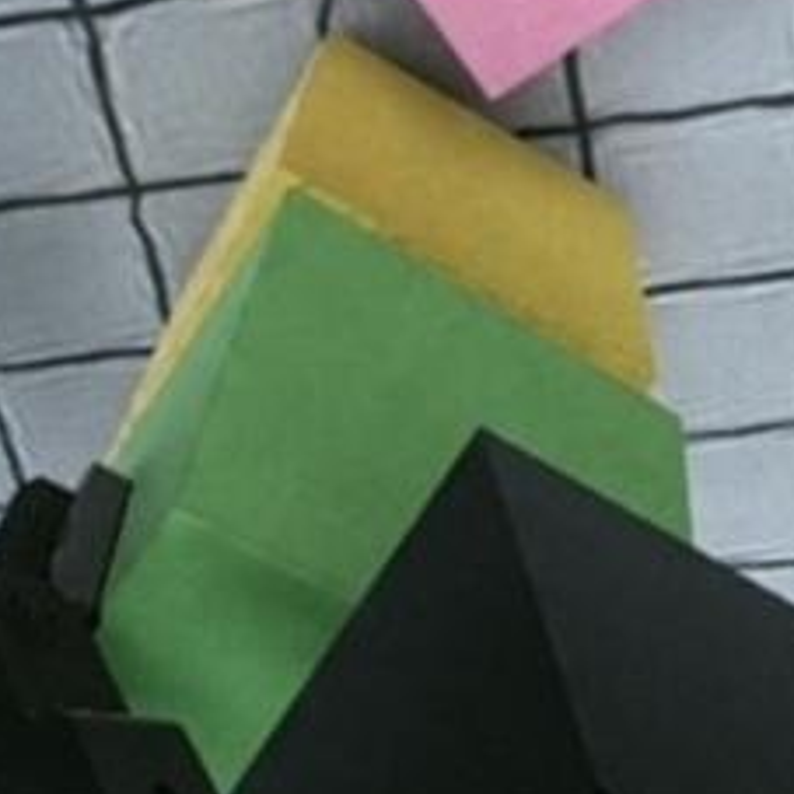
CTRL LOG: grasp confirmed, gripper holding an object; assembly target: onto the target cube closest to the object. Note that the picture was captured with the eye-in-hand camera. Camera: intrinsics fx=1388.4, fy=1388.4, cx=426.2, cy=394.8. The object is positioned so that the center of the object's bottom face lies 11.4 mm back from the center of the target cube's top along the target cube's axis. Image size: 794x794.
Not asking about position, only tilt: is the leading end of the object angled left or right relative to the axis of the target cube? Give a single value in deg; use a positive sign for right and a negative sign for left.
1
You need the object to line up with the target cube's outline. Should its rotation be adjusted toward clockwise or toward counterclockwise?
It should be adjusted toward counterclockwise.
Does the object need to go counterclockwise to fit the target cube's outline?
Yes
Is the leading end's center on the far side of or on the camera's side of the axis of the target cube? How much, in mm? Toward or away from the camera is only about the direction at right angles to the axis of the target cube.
4.3 mm to the camera's side
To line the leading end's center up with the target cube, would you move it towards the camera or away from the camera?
Away
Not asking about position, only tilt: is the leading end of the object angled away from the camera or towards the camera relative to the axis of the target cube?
Towards
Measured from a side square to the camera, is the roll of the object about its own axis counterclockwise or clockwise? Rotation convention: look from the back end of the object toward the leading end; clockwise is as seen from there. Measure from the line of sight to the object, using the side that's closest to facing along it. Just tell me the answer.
Clockwise
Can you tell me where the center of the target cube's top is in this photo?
[365, 436]
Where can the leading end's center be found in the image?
[372, 455]
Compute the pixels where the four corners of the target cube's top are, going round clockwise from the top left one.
[273, 164], [662, 381], [440, 656], [91, 487]
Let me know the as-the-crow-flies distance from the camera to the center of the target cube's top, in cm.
23.4 cm
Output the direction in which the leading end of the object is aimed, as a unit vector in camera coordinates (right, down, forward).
[0.09, -0.58, 0.81]
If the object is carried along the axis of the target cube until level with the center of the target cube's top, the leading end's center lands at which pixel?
[379, 416]
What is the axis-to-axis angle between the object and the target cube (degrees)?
4
